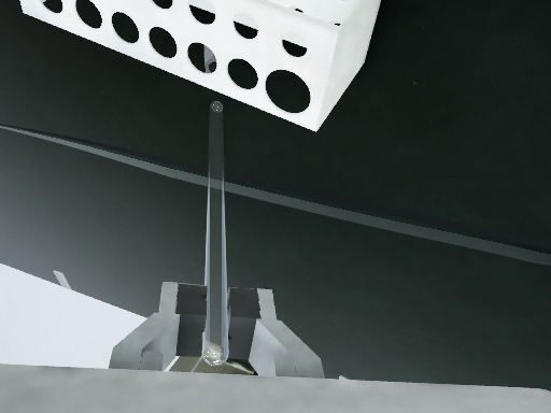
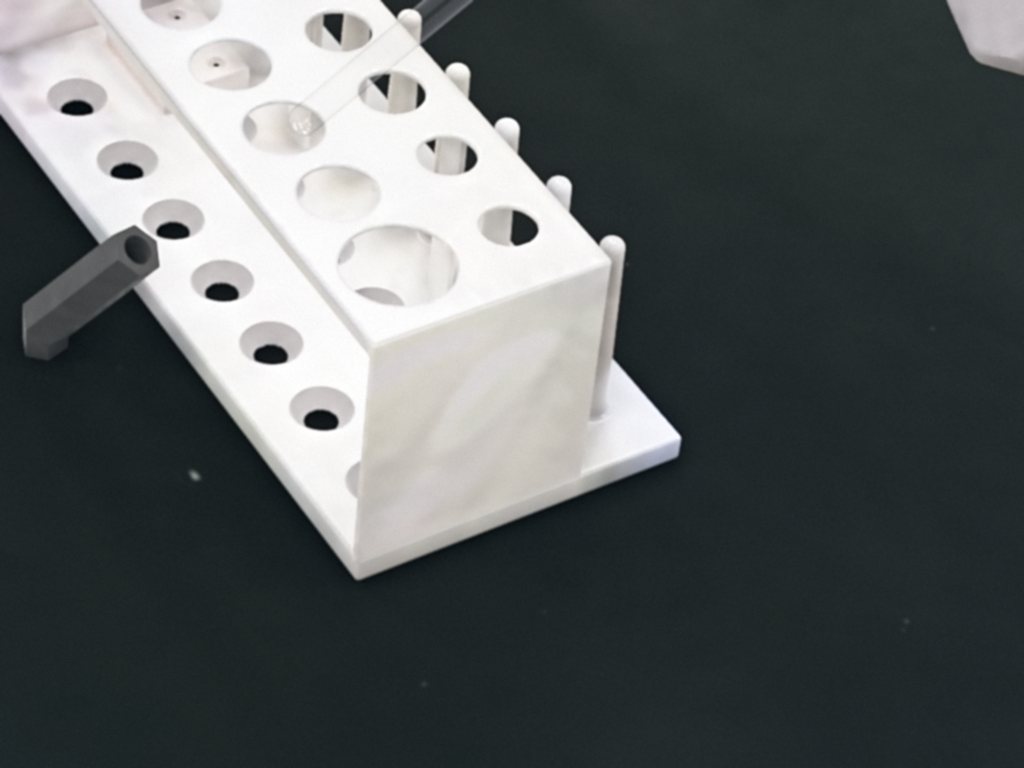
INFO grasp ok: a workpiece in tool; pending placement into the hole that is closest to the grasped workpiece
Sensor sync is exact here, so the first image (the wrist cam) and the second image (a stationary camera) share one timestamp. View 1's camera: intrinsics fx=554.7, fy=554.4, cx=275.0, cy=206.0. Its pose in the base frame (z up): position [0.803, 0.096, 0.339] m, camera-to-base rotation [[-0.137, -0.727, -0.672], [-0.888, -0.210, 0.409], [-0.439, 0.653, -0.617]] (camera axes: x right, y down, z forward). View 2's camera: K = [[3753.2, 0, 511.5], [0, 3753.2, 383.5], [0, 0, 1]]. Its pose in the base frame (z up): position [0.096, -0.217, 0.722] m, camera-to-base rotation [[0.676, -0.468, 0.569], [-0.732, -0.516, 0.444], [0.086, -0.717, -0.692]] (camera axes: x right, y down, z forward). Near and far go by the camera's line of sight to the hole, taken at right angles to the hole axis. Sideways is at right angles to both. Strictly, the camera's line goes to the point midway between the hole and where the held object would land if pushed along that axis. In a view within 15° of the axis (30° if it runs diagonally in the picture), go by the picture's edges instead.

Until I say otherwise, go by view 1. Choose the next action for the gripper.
It's lined up and straight, so push it straight in.

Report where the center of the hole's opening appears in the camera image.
(214, 67)

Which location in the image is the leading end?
(216, 105)

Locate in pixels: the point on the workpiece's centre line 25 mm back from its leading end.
(216, 122)

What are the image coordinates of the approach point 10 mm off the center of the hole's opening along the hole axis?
(214, 72)

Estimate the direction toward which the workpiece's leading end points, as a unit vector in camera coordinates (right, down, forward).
[-0.09, -0.53, 0.84]

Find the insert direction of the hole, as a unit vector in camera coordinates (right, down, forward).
[-0.11, -0.52, 0.85]

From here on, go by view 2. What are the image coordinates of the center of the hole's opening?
(137, 249)

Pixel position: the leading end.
(296, 126)

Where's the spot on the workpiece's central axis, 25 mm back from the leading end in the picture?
(350, 81)

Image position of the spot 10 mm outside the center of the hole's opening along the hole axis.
(157, 234)

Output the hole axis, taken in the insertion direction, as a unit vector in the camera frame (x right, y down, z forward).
[-0.60, 0.38, 0.71]

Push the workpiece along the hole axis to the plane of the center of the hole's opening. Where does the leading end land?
(137, 248)

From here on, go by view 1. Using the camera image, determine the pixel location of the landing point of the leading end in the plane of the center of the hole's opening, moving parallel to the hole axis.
(213, 67)
